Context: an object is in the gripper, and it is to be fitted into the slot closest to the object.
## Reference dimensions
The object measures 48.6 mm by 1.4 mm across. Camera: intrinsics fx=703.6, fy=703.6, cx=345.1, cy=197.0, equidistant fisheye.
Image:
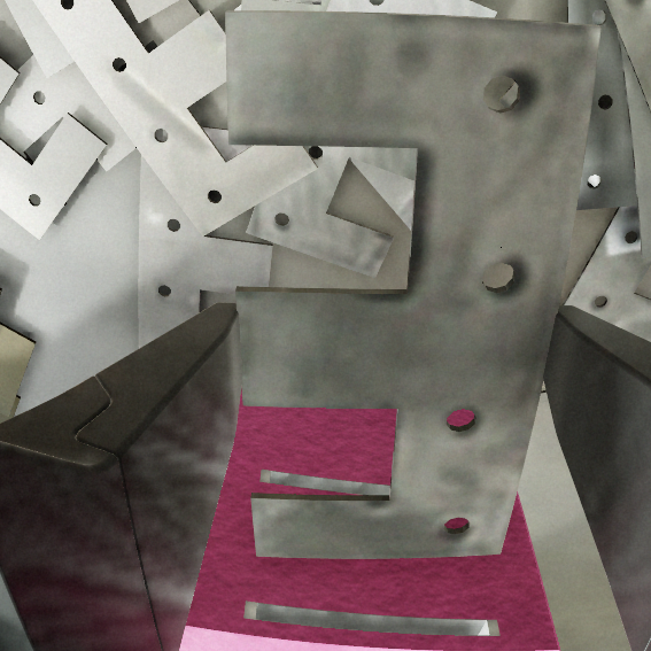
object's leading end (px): (379, 556)
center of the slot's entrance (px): (375, 623)
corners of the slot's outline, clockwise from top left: (257, 603), (486, 620), (489, 635), (255, 618)
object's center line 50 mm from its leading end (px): (396, 357)
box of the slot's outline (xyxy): [255, 603, 489, 635]
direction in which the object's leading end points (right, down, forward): [-0.02, 0.92, 0.39]
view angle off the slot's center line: 35.4°
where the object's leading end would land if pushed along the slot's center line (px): (359, 613)
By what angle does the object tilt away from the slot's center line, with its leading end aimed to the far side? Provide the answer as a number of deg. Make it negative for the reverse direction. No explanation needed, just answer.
3.7
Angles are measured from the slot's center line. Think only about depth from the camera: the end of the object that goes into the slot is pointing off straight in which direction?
Away from the camera
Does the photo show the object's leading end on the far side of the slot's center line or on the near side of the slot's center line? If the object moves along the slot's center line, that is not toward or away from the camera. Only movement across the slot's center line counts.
far side
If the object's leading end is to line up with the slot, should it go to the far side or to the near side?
near side
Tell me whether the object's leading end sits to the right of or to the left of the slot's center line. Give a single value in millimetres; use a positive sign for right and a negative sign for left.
-4.1
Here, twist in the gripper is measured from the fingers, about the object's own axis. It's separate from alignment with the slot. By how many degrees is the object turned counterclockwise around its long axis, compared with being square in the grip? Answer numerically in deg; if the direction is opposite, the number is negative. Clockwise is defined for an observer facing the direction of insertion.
0.1
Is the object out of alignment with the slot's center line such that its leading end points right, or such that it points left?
right
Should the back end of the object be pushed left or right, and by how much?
Right, 8.1°
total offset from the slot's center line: 4.3 mm
